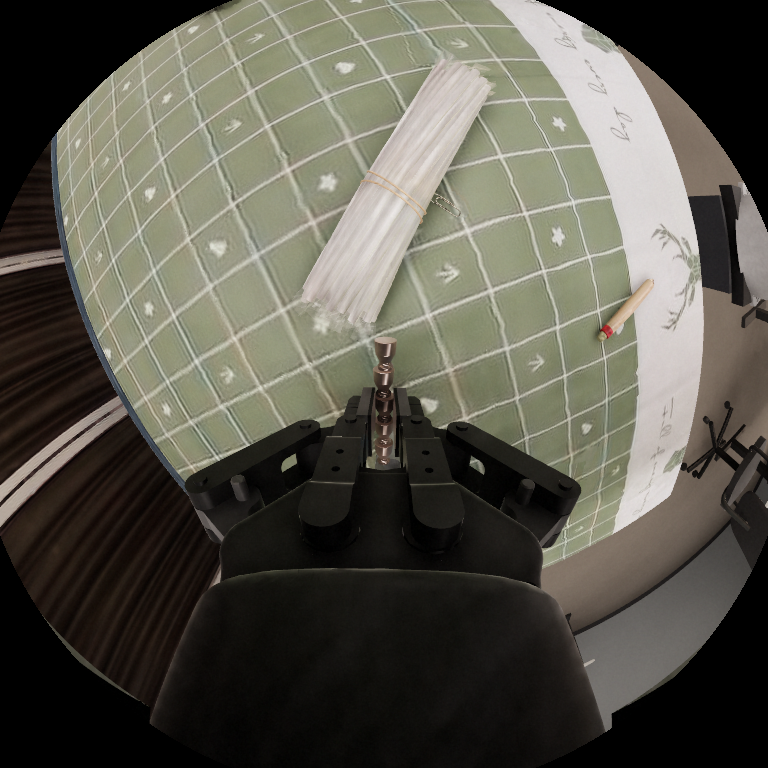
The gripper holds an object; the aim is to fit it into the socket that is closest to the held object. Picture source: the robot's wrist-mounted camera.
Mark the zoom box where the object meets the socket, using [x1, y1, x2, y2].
[320, 400, 420, 500]
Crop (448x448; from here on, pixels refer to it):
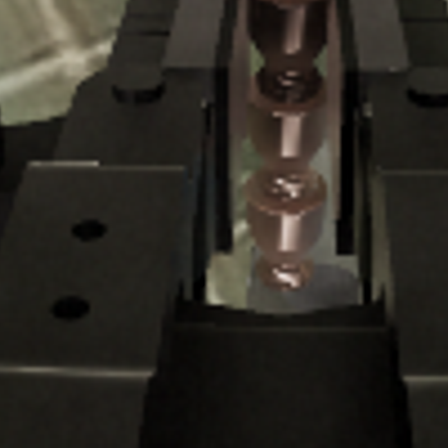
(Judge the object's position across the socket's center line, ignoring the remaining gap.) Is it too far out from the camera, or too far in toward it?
Too far in toward the camera, 2.4 mm.
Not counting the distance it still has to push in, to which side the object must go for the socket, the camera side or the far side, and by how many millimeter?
To the far side, 2.4 mm.
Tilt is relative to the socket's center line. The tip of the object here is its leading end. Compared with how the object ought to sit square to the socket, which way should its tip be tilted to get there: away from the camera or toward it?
Toward it
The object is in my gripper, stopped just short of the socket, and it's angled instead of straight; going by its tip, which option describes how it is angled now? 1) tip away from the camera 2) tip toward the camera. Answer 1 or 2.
1
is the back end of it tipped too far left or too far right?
left
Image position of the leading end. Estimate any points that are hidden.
(285, 274)
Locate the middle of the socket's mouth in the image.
(322, 288)
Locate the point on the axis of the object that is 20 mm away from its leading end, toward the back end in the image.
(286, 162)
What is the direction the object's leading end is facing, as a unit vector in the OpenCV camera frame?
[-0.01, 0.90, 0.43]
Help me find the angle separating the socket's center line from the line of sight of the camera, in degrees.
51
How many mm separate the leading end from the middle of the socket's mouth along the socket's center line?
3.7 mm
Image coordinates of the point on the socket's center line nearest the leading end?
(325, 269)
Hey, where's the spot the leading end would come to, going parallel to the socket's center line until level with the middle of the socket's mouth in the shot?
(282, 294)
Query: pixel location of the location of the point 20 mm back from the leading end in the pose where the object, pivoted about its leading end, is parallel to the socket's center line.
(298, 159)
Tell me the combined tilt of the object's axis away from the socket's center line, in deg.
5
